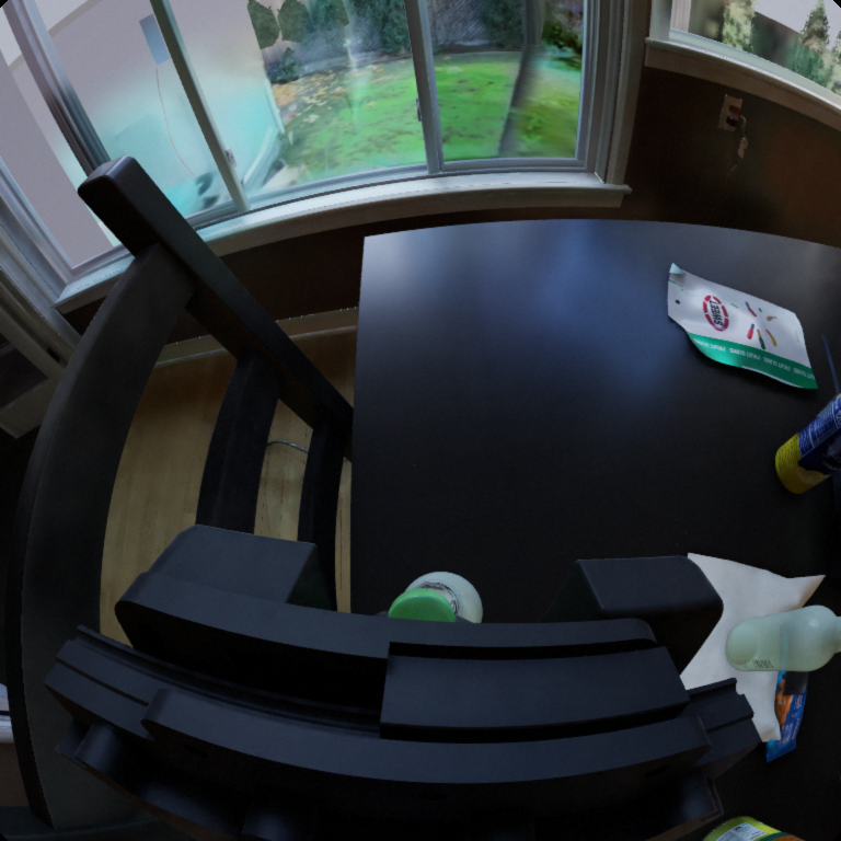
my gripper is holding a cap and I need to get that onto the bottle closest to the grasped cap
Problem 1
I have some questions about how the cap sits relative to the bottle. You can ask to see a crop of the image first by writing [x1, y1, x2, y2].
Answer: [360, 530, 500, 670]
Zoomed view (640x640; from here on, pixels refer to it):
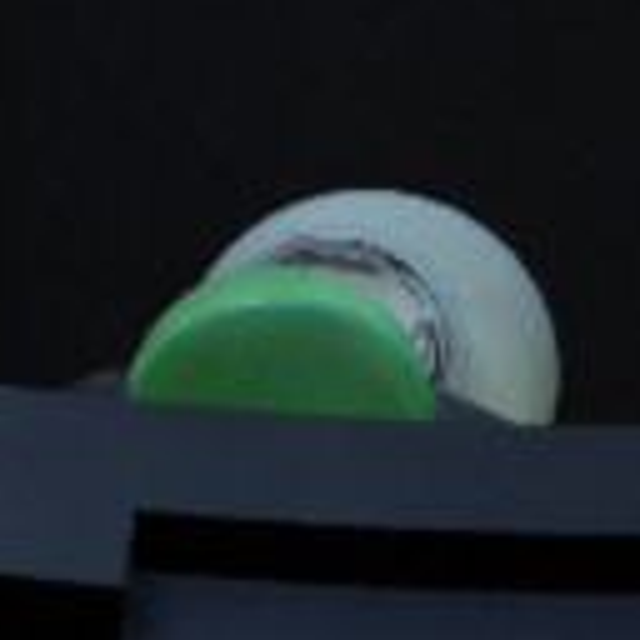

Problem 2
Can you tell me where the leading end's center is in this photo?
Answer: (277, 409)

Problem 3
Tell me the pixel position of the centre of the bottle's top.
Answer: (317, 342)

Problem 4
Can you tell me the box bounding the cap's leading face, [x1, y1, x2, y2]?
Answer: [126, 265, 428, 549]

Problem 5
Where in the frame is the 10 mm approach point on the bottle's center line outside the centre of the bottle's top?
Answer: (306, 335)

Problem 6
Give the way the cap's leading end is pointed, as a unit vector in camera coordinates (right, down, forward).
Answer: [-0.01, 0.29, 0.96]

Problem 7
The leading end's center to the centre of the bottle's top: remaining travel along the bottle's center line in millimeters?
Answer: Hard to tell from nearly end-on: about 0 to 11 mm. A side view would help.

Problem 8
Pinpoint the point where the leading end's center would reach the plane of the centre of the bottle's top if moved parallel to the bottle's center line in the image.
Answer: (288, 411)

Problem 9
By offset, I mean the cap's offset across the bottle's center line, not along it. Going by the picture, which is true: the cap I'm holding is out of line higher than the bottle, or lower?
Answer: lower

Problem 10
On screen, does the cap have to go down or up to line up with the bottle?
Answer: Up

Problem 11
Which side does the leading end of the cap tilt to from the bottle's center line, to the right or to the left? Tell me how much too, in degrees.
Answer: Hard to tell from this view: probably between 39° left and 2° left. I'd look again from closer, or from another side.

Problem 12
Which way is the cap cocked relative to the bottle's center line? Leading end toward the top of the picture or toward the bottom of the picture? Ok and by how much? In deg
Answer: Unclear from this view: somewhere between 18° up and 20° down. I'd look again from closer, or from another side.

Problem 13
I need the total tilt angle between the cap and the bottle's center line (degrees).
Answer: 15°
